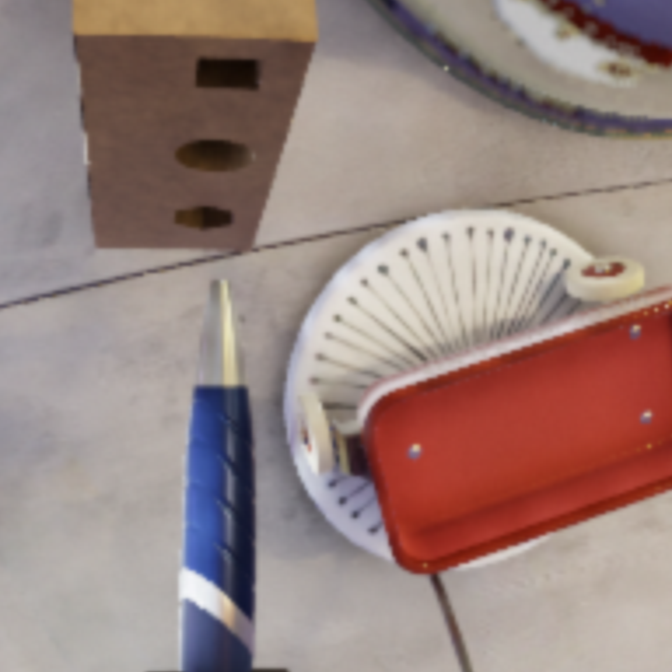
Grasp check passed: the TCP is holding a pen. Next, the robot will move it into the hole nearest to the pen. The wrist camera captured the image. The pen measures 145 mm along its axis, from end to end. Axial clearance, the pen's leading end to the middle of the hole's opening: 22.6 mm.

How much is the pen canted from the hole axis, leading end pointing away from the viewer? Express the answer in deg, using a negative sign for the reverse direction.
-12

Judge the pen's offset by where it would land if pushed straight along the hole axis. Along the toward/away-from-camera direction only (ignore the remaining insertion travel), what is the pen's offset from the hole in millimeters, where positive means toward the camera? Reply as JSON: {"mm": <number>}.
{"mm": 5}

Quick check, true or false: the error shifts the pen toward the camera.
True
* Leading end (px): x=220, y=280
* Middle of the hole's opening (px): x=214, y=156
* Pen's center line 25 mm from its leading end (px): x=220, y=450
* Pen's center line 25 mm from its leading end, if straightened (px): x=220, y=448
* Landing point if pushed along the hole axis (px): x=217, y=142
